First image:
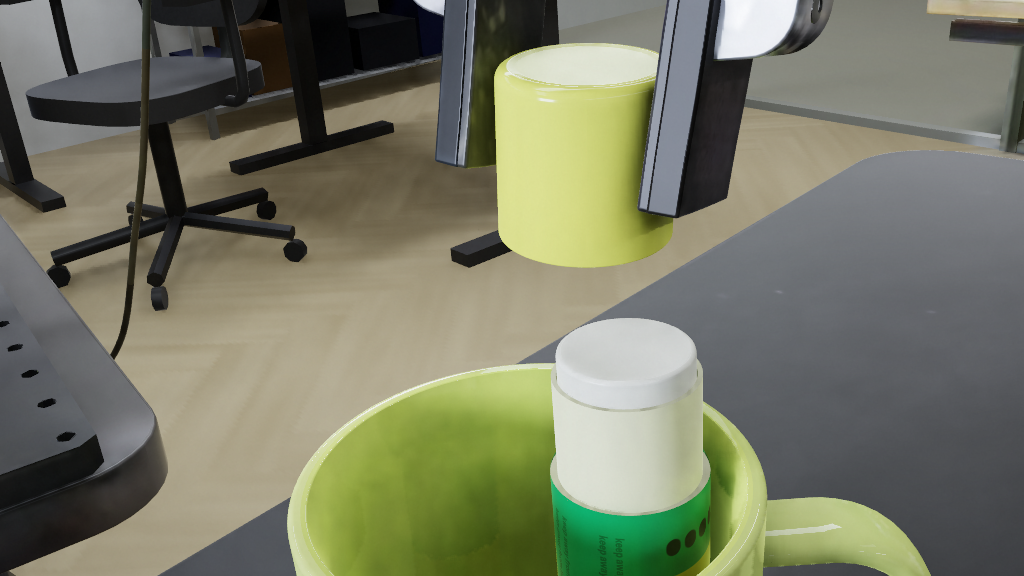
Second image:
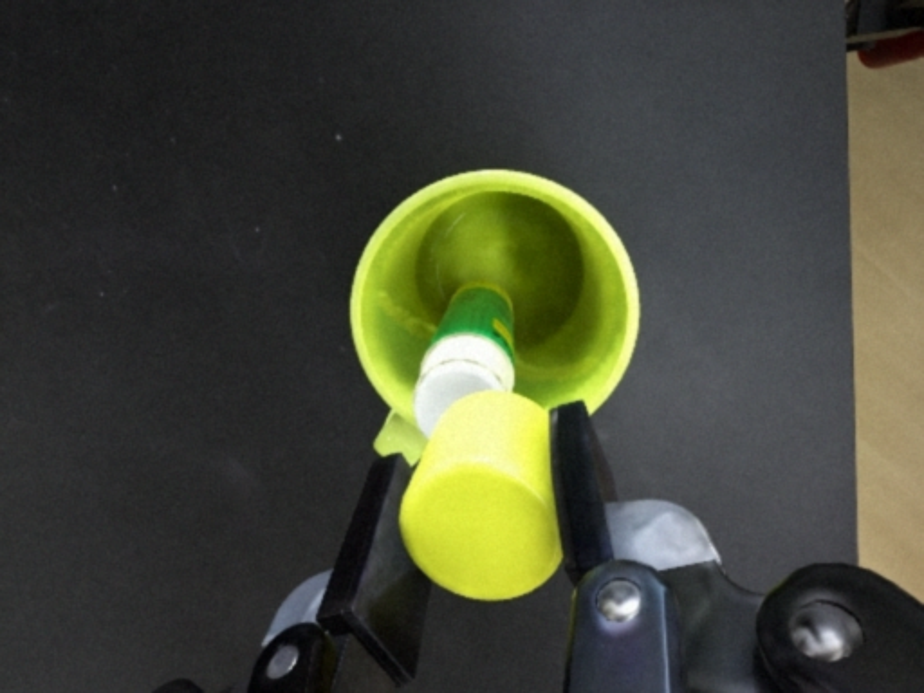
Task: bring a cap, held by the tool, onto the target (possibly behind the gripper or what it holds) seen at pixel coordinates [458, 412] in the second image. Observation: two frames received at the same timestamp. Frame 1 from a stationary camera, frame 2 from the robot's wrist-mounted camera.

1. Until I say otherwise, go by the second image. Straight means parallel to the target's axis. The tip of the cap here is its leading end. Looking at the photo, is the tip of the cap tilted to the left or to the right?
To the right.
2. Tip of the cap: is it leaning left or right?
Right.
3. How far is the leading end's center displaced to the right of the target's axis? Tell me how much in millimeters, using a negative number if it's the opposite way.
+10.7
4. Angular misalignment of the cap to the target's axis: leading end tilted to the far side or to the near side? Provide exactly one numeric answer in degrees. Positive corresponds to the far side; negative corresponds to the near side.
-0.7
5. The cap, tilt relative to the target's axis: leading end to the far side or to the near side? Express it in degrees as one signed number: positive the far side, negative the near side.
-0.7
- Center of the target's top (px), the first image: (625, 347)
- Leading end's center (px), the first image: (585, 228)
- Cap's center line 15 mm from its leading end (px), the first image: (585, 148)
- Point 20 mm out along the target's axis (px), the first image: (622, 242)
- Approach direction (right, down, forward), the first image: [0.07, 0.91, 0.41]
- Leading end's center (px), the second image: (497, 451)
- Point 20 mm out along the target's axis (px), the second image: (450, 450)
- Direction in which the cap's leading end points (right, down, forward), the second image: [0.17, -0.31, 0.93]
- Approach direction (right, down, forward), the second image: [0.09, -0.31, 0.95]
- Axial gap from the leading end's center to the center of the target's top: 19.3 mm
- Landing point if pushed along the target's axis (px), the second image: (499, 414)
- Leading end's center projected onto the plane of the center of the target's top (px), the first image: (589, 326)
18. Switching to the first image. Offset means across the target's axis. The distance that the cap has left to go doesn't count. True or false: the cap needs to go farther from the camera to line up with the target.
False
